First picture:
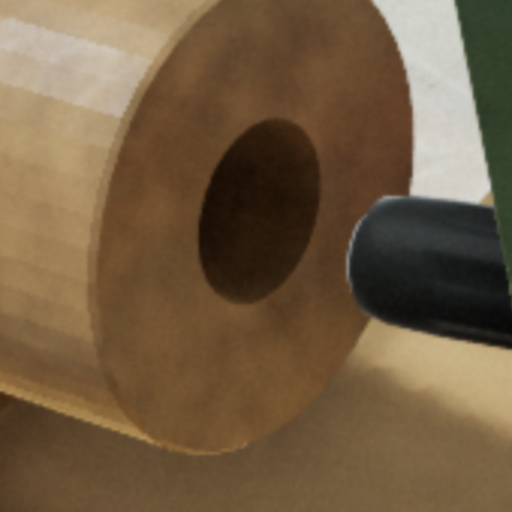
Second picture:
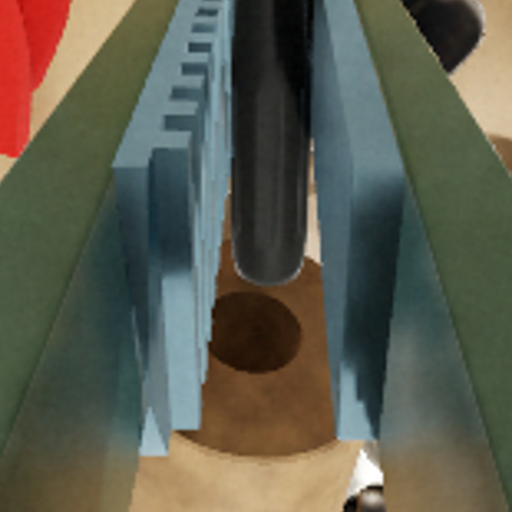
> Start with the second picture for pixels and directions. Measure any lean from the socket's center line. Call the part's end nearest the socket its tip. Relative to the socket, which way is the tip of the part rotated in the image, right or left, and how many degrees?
Right, 10 degrees

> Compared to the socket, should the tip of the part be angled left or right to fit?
Left.
